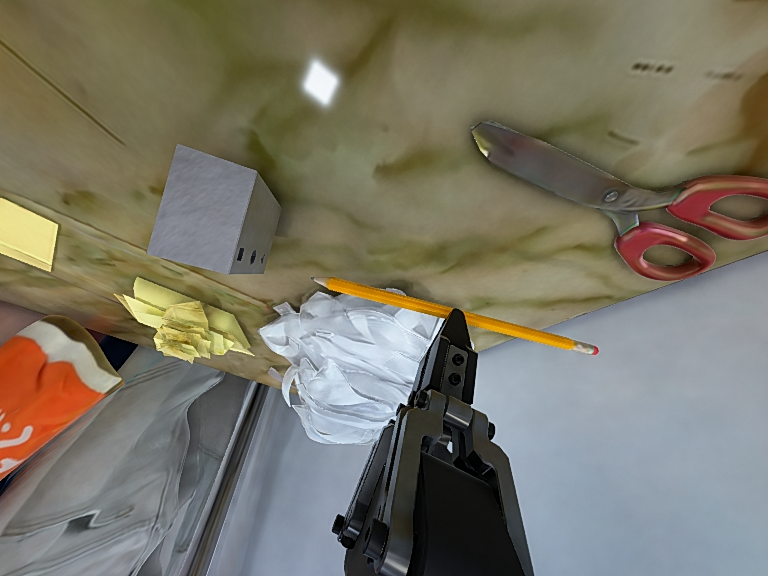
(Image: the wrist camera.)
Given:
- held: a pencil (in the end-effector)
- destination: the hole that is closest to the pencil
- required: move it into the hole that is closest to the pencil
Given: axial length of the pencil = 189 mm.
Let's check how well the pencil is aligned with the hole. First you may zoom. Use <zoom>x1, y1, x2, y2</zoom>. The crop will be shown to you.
<zoom>230, 170, 400, 340</zoom>
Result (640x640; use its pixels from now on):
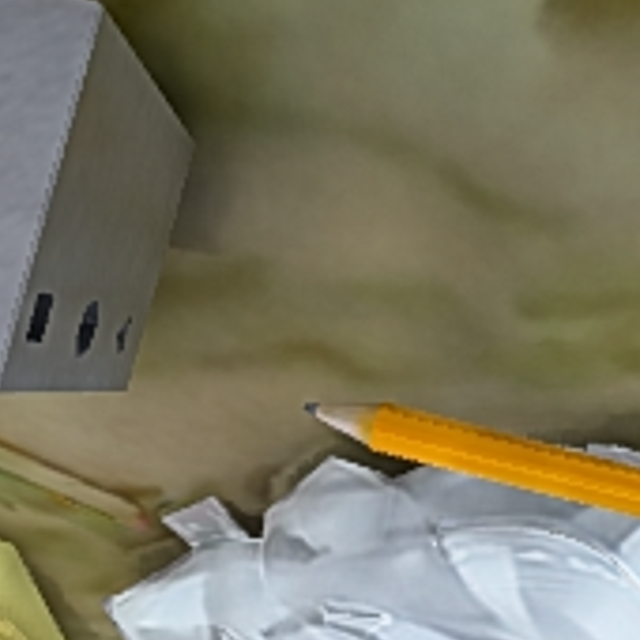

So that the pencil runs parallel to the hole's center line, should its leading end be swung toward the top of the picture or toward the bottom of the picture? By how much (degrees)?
up, 1°

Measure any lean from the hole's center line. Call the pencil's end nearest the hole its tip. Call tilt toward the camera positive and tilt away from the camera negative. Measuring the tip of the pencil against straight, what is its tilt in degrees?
-7°

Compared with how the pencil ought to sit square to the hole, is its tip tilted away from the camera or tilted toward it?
Away from the camera

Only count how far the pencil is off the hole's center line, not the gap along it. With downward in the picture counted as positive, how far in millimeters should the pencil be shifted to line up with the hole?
-2.9 mm

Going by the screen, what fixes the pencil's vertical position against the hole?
Bring it higher

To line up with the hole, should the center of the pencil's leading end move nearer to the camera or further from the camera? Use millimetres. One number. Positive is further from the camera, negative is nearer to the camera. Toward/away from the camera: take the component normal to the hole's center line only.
0.4

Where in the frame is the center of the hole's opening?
(87, 328)

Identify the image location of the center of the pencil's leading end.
(304, 406)

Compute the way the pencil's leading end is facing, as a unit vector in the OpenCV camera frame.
[-0.96, -0.25, -0.10]

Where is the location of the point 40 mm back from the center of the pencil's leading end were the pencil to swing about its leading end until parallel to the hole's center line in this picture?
(548, 471)

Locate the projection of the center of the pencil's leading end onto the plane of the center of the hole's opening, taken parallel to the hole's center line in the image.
(81, 347)

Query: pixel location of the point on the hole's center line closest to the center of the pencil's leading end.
(309, 388)
